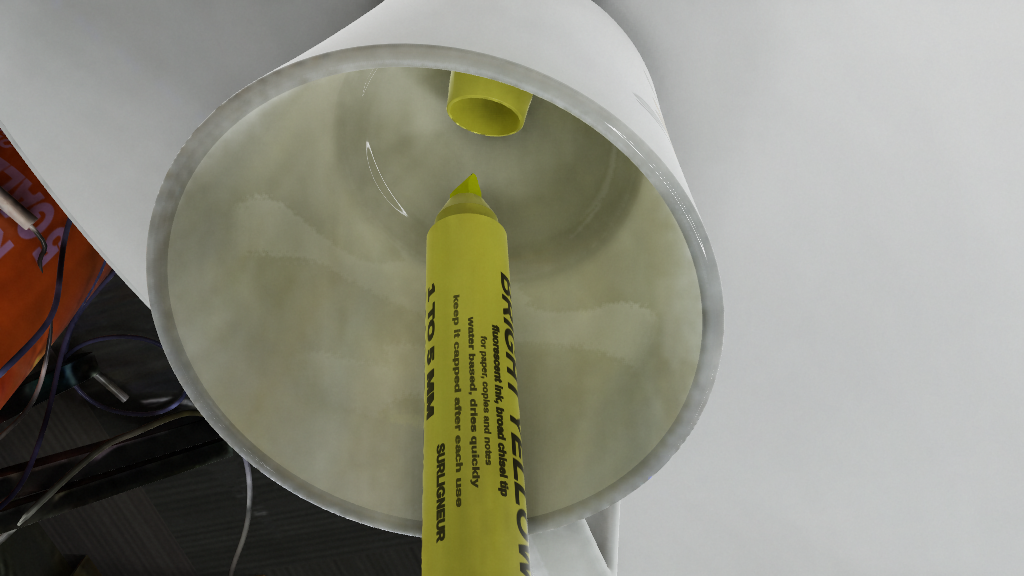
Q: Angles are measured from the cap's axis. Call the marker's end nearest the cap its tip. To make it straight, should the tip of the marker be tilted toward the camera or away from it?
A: The tip should be tilted 18° toward the camera.

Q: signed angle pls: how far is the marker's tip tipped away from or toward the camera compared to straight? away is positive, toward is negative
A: +18°

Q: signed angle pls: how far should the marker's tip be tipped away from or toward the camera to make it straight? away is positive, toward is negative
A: -18°

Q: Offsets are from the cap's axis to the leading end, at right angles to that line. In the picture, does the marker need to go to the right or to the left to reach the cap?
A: It needs to go to the right.

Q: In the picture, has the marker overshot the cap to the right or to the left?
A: It has overshot to the left.

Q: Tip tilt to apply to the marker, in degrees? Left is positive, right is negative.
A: -10°

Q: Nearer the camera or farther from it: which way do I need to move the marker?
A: Nearer the camera.
